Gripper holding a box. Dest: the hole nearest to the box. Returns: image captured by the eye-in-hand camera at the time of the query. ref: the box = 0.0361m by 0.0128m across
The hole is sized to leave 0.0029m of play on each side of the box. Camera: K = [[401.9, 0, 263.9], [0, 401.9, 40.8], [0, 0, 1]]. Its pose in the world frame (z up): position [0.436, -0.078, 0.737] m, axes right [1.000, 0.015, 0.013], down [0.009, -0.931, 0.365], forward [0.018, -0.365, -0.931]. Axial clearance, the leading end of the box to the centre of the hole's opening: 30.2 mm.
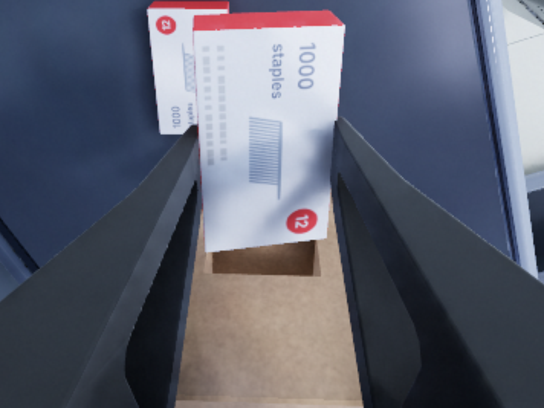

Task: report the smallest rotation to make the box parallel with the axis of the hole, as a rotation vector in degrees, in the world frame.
[1, 0, 0]
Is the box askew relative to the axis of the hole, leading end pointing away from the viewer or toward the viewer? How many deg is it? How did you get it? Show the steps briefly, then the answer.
If it were straight, the box would be seen about 44° from end-on
It's seen about 44° from end-on
Its rear end leans 44 - 44 = 0°
=> 0°
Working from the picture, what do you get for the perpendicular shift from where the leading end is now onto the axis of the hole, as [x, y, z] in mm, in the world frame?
[0.2, 0.0, -17.7]
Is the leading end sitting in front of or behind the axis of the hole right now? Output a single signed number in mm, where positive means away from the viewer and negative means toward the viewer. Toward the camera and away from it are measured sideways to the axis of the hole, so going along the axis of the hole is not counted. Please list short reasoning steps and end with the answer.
Leading end at (263, 228), hole at (262, 252)
Gap along the axis ≈ 30.2 mm
Pushed straight in, it lands at (262, 297)
Its miss has a component of 45.1 px toward the viewer
Scale that way ≈ 2.55 px/mm
Offset = 45.1 / 2.55 = 17.7 mm
=> -17.7
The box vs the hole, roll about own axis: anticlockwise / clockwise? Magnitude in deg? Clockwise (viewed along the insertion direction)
10° anticlockwise
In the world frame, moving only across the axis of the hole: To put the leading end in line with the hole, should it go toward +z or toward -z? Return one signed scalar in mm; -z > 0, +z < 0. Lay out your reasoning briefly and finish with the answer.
Move to the right ≈ -0.2 mm, along [1.00, 0.00, 0.03]
Move away from the viewer ≈ 17.7 mm, along [0.03, 0.00, -1.00]
z: -0.2 × 0.03 + 17.7 × -1.0 = -17.7 mm
=> +17.7
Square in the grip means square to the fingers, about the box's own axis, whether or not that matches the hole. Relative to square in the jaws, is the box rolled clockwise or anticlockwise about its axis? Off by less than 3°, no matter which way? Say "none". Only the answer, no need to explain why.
anticlockwise
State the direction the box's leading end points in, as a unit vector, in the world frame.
[0.00, -1.00, 0.01]
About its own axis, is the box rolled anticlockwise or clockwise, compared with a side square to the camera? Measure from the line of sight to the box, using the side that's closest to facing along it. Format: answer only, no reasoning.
anticlockwise
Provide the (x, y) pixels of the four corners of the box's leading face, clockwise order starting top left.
(204, 219), (315, 207), (327, 239), (204, 253)
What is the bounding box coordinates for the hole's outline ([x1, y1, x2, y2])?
[203, 231, 321, 276]
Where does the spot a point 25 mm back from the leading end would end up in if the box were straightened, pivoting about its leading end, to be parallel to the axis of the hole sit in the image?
(265, 162)
